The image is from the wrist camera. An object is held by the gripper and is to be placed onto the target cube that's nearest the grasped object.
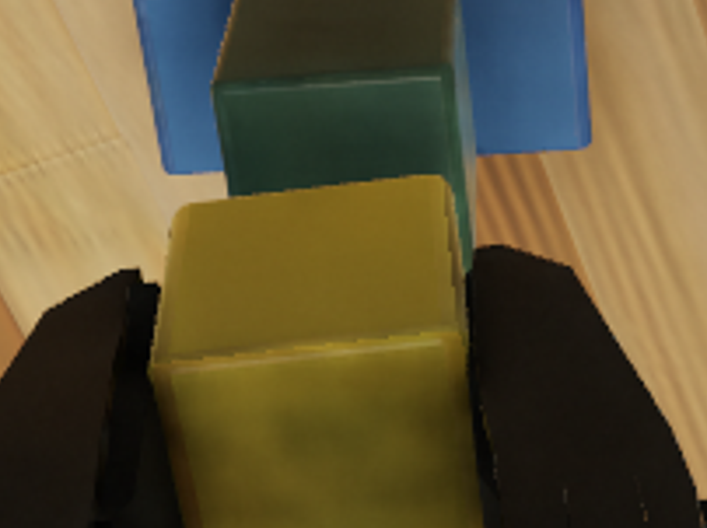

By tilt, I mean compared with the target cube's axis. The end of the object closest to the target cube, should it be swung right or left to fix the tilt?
It should be swung right.
